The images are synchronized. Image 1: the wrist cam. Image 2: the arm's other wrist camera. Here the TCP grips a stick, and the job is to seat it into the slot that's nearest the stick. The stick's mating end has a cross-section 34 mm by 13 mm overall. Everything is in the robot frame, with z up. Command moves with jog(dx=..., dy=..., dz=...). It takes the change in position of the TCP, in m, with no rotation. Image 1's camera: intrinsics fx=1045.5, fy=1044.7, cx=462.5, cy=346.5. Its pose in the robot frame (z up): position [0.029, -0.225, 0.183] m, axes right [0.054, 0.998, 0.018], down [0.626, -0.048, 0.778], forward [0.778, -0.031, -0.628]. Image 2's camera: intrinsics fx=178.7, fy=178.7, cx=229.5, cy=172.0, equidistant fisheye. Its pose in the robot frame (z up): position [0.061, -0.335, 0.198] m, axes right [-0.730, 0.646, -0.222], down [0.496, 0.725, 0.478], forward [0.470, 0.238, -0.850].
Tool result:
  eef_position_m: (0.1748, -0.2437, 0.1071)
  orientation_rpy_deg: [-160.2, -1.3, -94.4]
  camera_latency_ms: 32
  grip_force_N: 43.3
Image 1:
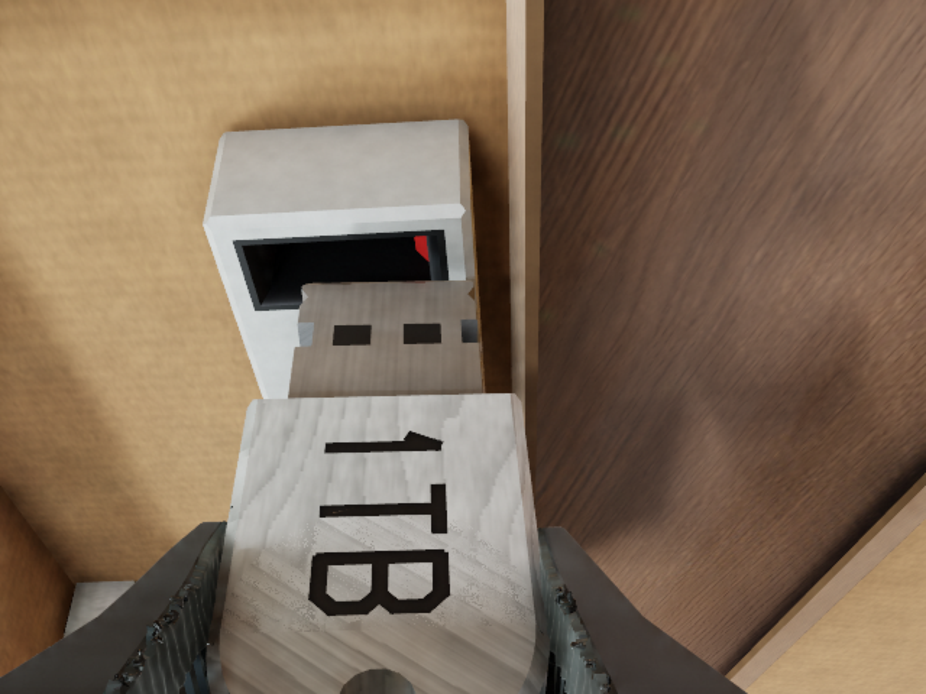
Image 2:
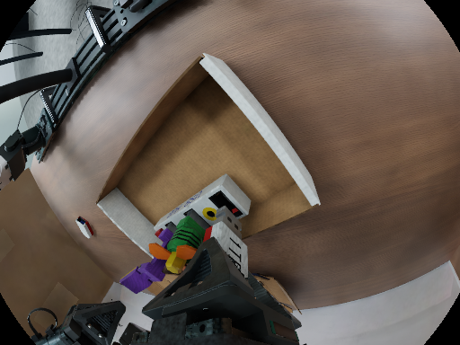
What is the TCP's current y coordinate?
-0.2437
